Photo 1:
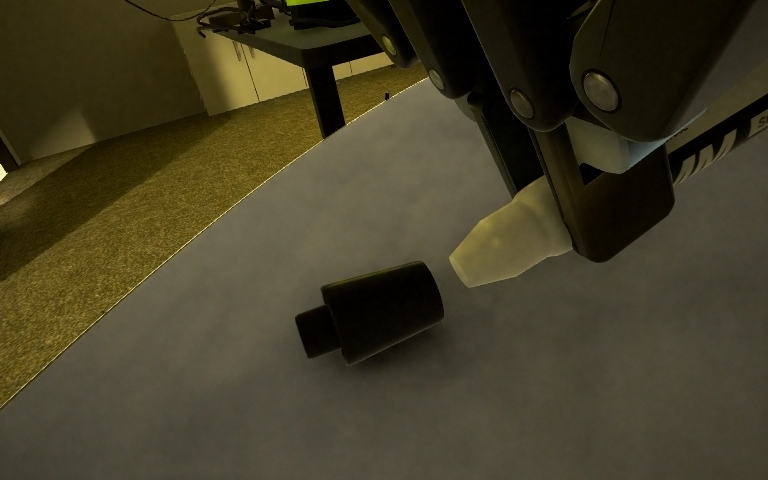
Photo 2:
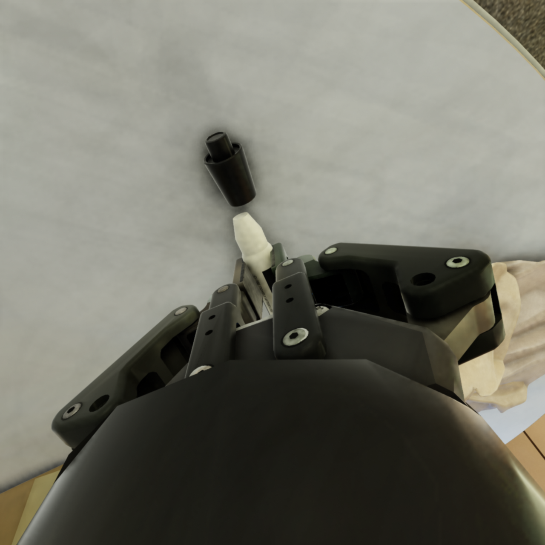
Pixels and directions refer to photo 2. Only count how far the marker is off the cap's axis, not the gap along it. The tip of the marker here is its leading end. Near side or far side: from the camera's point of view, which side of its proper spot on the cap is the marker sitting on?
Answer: Near side
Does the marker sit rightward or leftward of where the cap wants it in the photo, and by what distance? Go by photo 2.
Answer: Leftward, 5 mm
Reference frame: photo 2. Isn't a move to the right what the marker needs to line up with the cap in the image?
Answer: Yes
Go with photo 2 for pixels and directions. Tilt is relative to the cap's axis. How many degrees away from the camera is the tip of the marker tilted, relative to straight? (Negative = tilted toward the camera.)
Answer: 13°
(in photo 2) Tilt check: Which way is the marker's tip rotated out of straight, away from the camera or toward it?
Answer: The tip is rotated 13° away from the camera.
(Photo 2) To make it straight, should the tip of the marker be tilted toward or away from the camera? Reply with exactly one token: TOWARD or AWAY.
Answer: TOWARD
